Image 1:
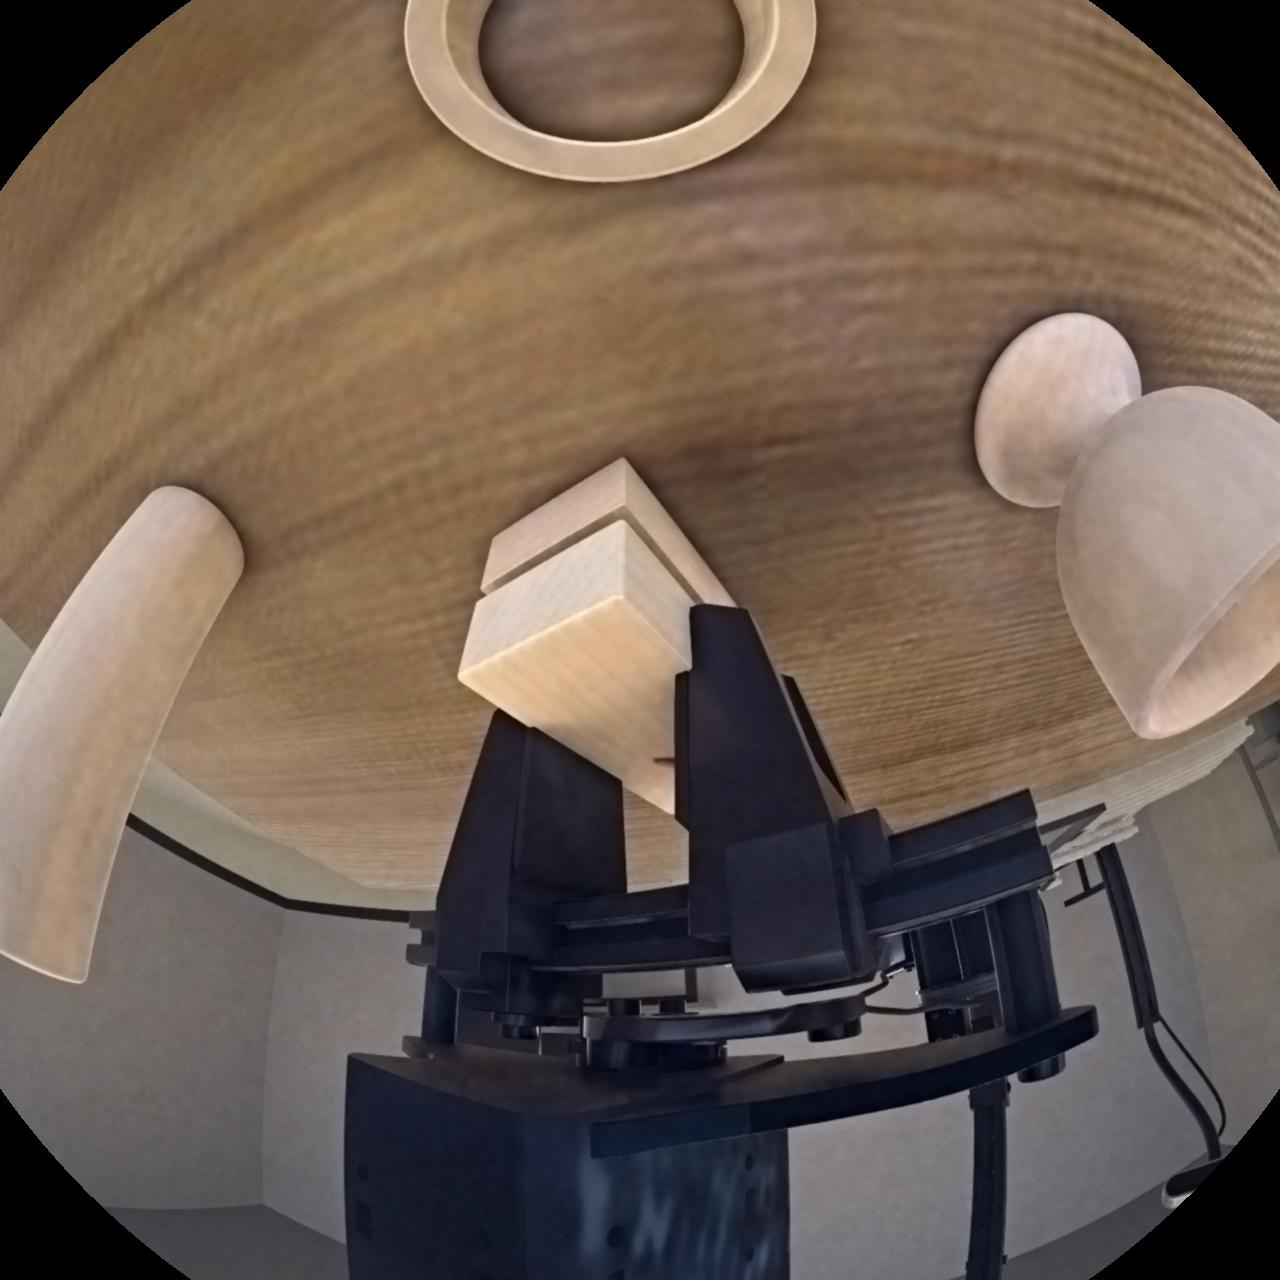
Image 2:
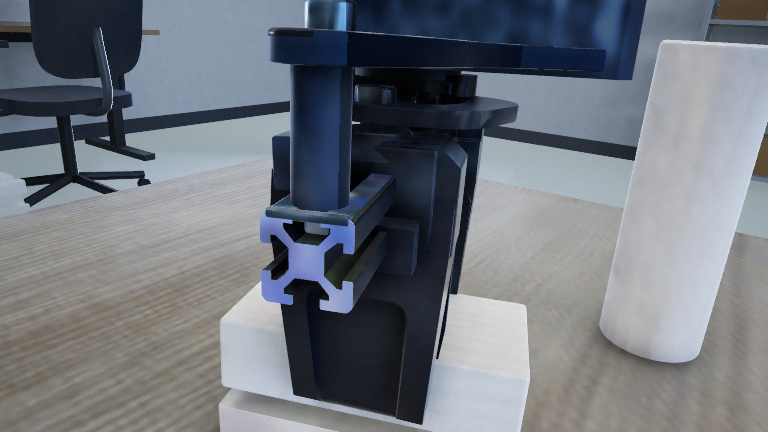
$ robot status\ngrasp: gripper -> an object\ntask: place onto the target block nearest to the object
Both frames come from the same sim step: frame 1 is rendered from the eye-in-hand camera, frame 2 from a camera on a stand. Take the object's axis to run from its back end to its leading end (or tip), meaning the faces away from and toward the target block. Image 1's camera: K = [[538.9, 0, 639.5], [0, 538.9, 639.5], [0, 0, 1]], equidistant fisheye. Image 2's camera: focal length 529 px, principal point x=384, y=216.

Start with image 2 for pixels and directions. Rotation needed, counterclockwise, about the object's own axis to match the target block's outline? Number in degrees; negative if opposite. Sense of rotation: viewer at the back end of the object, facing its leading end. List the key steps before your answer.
Across its leading end, its midline runs from x=251, y=349 to x=516, y=402
Matched to the target block, that would run from x=251, y=349 to x=516, y=402
So it's rolled about 0°
So: 0

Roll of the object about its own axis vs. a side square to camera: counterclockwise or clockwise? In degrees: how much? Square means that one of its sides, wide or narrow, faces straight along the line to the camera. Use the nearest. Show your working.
Across its leading end, its midline runs from x=251, y=349 to x=516, y=402
Square to the camera, that would run from x=241, y=364 to x=513, y=385
So it's rolled about 11° clockwise
So: 11° clockwise

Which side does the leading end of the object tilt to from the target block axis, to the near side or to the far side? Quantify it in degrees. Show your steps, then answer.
Leading end at x=377, y=374
10 mm back along its center line: x=380, y=334
If it were straight, that would be at x=379, y=335
The difference has a component of 0.5 px to the far side
At about 2.58 px/mm, that's 0.5 / 2.58 = 0.2 mm
Its back end leans asin(0.2 / 10) = 1° that way, so its leading end points to the near side
So: 1° to the near side

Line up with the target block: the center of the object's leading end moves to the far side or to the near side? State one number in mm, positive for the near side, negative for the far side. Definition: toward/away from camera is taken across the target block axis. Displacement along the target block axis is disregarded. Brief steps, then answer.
Image 2: leading end at x=377, y=374, target block at x=371, y=389
Image 1: leading end at x=651, y=665, target block at x=648, y=650
Let g be the gap along the axis, d the offset away from image 2's camera, and s the offset to the right in image 2
s ≈ 1.1 mm
In image 2 it looks 3.0 mm out along the axis: 0.79 g + 0.61 d = 3.0
In image 1 it looks 0.4 mm across the axis (right is positive): -0.74 d - 0.68 s = 0.4
Solving: g = 5.0 mm, d = -1.6 mm
So: -1.6
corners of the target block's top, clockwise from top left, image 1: x=477, y=591, x=625, y=503, x=780, y=695, x=663, y=739
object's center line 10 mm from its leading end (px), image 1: x=653, y=711
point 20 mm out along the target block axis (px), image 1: x=654, y=743
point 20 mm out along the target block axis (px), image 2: x=375, y=310
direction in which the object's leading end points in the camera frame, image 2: [-0.07, 0.95, 0.32]
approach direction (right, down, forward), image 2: [-0.05, 0.94, 0.34]
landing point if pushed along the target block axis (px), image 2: x=376, y=393
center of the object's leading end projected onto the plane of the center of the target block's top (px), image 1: x=650, y=643
